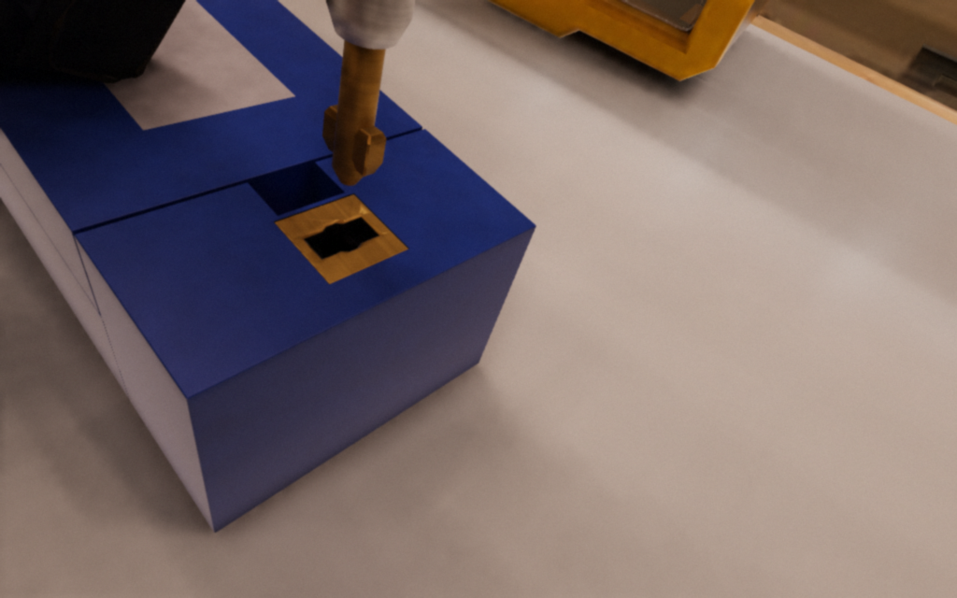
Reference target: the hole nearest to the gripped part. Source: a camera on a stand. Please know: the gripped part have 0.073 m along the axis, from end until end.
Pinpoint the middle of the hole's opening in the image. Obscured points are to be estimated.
[342, 235]
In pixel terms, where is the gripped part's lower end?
[348, 181]
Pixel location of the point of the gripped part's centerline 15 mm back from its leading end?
[358, 100]
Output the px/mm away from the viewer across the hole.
3.7
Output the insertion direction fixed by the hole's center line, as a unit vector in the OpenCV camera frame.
[-0.24, 0.65, 0.72]
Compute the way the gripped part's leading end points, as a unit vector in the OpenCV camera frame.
[-0.25, 0.71, 0.66]
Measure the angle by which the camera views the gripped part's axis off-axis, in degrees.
56
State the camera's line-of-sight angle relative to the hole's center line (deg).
46
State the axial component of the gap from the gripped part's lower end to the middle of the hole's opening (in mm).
13.2
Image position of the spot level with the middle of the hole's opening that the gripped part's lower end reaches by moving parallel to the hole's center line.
[342, 237]
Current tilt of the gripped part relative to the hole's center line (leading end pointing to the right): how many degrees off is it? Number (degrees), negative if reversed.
-1
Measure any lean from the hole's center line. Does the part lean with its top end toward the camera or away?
away
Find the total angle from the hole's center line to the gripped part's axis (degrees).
5
